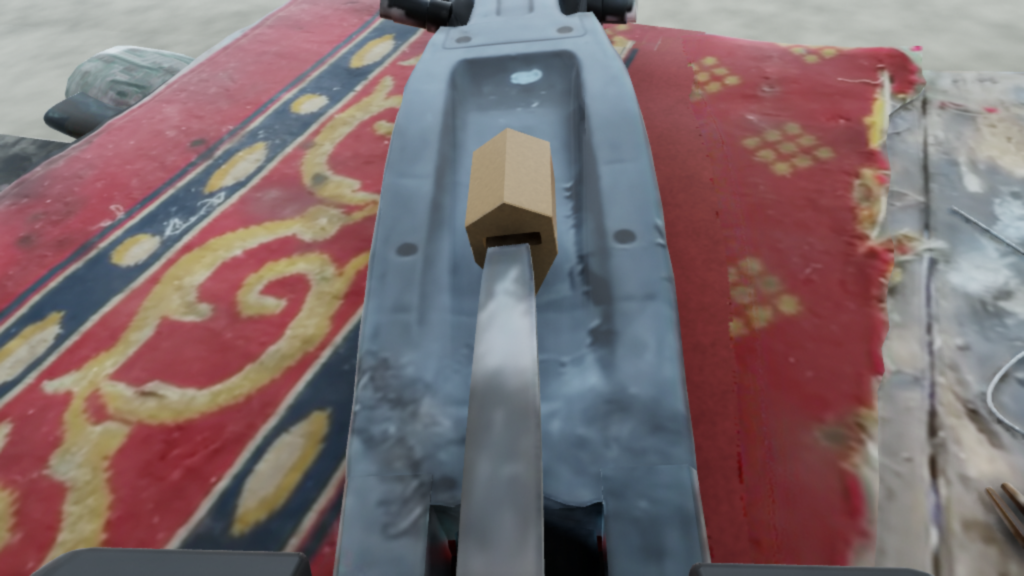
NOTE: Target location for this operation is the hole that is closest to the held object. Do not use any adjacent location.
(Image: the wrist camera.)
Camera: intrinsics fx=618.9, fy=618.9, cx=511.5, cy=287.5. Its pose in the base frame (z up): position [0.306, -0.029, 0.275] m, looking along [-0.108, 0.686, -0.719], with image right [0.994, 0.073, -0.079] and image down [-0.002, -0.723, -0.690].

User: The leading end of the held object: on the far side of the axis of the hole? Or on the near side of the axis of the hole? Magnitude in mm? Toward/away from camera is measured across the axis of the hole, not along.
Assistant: Near side, 5.1 mm

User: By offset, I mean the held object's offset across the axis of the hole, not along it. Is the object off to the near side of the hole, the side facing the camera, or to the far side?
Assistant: near

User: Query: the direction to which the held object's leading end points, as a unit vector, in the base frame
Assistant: [-0.05, 0.99, 0.09]

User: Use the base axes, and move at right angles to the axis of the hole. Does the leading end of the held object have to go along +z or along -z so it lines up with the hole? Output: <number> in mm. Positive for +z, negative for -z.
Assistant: -5.2

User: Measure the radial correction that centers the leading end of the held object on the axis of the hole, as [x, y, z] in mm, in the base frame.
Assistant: [0.7, 0.0, -5.2]

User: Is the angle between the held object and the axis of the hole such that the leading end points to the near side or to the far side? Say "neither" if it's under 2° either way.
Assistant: Near side

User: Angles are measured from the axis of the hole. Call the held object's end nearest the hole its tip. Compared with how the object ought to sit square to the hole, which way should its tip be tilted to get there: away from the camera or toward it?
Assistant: Away from the camera

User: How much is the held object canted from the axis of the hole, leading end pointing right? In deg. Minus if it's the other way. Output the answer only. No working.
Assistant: 0
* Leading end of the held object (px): (508, 247)
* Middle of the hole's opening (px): (512, 240)
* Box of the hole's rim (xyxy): [481, 231, 542, 250]
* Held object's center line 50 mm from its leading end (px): (504, 369)
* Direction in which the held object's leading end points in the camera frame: [0.02, -0.78, 0.62]
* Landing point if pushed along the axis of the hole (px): (509, 230)
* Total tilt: 5°
